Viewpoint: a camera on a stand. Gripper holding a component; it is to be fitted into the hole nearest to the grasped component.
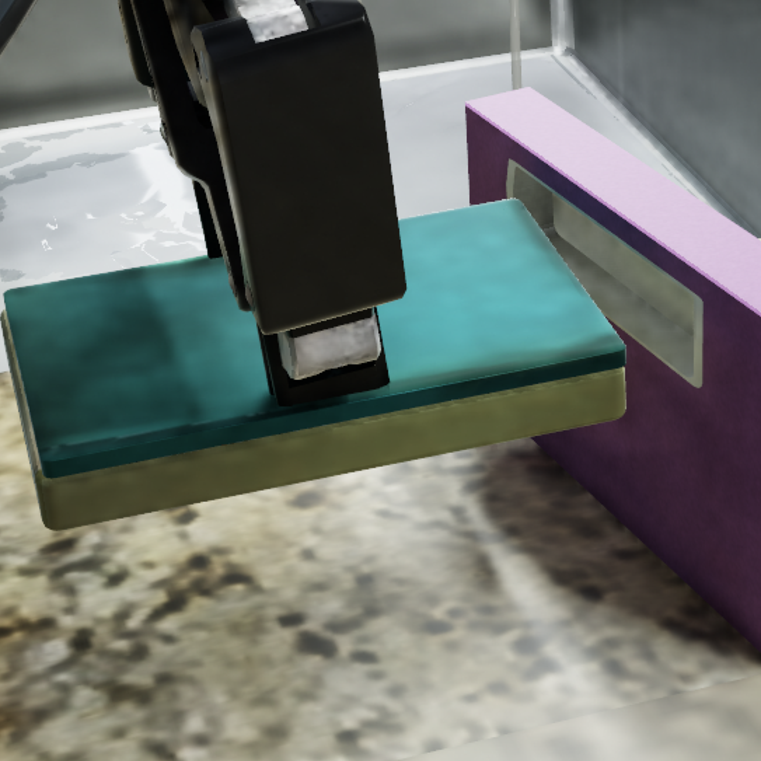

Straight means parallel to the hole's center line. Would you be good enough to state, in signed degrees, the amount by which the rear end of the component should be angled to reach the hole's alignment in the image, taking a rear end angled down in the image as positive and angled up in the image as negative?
+4°
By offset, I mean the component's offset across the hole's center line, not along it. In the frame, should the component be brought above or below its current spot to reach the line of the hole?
Above
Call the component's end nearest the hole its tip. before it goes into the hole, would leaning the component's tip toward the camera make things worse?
yes
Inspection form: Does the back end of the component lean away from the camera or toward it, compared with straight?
The back end leans 10° away from the camera.
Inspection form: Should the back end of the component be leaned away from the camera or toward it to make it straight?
The back end should be leaned 10° toward the camera.
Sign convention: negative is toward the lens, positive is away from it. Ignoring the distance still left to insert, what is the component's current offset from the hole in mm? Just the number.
-3
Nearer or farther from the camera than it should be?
nearer
